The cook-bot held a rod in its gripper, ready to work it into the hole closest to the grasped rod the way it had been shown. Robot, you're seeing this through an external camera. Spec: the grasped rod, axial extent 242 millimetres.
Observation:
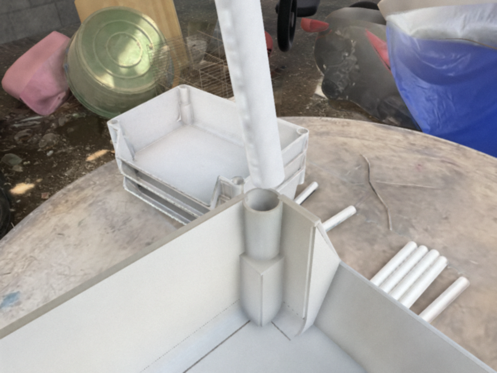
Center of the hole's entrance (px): (262, 199)
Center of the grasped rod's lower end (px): (267, 178)
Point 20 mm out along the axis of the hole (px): (262, 163)
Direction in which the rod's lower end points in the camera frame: [0.17, 0.80, 0.58]

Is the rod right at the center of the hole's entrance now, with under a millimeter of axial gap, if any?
No
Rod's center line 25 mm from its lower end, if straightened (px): (268, 127)
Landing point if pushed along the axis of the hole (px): (267, 202)

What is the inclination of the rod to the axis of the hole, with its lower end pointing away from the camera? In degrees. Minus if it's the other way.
-2

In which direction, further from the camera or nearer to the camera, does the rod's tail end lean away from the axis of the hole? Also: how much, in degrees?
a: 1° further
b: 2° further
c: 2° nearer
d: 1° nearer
b

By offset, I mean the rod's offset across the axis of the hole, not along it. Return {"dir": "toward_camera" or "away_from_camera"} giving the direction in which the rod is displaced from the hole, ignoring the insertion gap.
{"dir": "toward_camera"}

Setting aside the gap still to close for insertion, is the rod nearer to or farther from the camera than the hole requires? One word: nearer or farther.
nearer

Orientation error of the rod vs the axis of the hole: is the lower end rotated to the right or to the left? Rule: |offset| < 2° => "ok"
Right

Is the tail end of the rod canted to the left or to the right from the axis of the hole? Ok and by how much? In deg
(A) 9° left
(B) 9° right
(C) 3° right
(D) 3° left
A

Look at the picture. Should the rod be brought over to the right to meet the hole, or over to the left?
left
